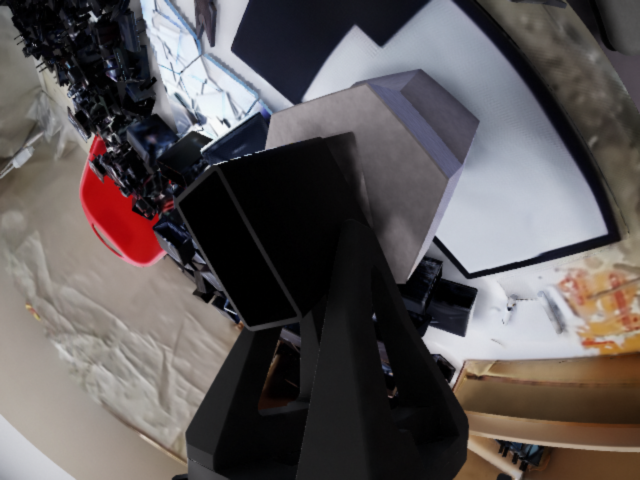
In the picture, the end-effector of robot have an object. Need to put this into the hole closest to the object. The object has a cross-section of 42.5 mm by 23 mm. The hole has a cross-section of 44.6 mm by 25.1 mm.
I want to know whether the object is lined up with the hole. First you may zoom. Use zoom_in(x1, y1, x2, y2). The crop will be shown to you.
zoom_in(140, 70, 390, 320)
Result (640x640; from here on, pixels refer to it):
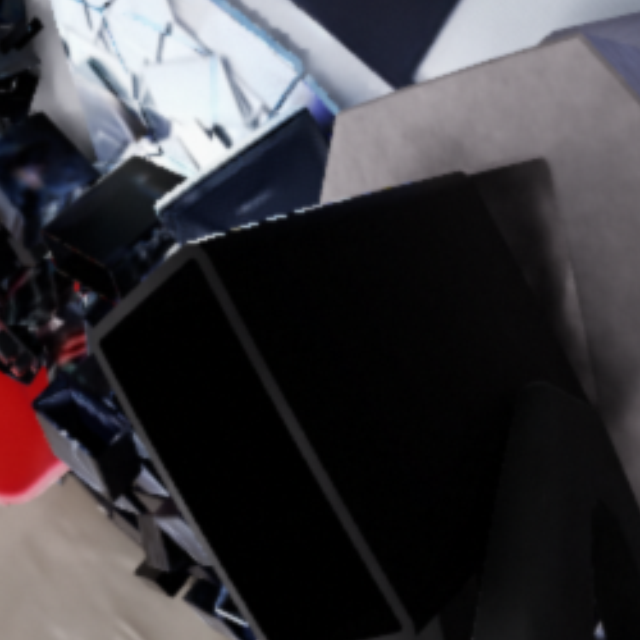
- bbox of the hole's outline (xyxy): [398, 148, 608, 464]
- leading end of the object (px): [476, 330]
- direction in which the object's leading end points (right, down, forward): [0.48, -0.38, 0.79]

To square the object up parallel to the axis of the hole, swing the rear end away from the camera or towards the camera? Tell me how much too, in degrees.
0 deg
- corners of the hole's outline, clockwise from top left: [398, 186], [545, 148], [608, 458], [463, 464]
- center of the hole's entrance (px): [501, 317]

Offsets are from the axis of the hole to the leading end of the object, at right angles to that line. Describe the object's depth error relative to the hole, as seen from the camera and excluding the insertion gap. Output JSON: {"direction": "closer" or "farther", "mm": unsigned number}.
{"direction": "farther", "mm": 2.9}

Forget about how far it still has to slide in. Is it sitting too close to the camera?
No

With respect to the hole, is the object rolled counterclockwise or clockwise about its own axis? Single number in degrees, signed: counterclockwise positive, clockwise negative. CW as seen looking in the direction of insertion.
16

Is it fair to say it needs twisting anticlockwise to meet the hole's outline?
No

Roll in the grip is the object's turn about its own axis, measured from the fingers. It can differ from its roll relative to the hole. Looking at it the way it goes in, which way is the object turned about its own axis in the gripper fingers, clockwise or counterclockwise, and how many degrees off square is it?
5° counterclockwise

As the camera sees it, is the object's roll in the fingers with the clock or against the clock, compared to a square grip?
against the clock
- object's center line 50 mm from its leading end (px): [242, 473]

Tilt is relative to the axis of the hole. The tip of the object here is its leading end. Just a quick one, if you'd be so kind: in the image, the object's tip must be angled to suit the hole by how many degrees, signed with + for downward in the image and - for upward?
+4°
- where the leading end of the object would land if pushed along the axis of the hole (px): [486, 325]
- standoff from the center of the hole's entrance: 3.0 mm

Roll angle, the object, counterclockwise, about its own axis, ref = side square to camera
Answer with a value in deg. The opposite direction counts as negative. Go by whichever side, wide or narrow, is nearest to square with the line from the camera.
-3
